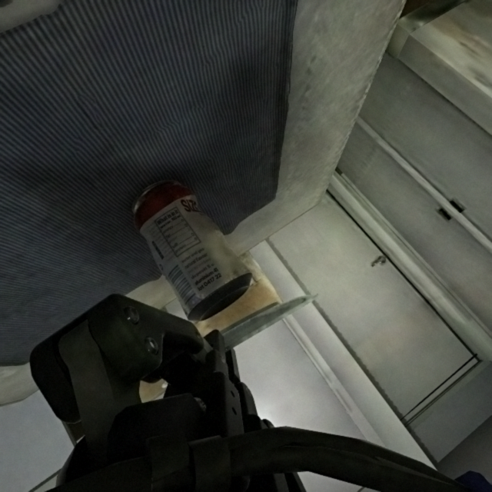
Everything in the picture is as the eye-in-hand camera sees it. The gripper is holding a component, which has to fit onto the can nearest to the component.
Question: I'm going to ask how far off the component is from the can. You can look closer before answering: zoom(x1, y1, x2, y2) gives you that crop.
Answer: zoom(180, 250, 340, 410)
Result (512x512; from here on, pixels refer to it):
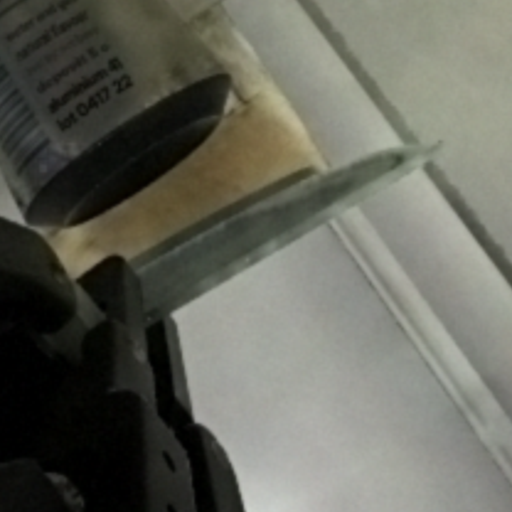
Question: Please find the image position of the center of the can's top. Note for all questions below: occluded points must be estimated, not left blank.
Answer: (140, 172)
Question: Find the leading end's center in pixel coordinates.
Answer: (184, 239)
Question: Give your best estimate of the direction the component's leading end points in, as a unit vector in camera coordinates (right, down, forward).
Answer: [-0.48, -0.84, 0.27]
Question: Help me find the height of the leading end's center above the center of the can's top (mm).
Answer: 21.7 mm
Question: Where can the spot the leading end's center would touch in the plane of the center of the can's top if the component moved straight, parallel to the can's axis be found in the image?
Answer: (139, 169)
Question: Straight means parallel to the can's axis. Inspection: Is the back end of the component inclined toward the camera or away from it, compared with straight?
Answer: The back end is inclined 2° away from the camera.
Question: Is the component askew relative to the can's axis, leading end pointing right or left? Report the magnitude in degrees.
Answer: right, 6 deg
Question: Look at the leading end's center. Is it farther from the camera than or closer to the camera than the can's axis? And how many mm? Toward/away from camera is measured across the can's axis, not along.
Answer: Can't tell exactly from this view: probably between 9.0 mm closer and 8.0 mm farther. I'd look again from closer, or from another side.
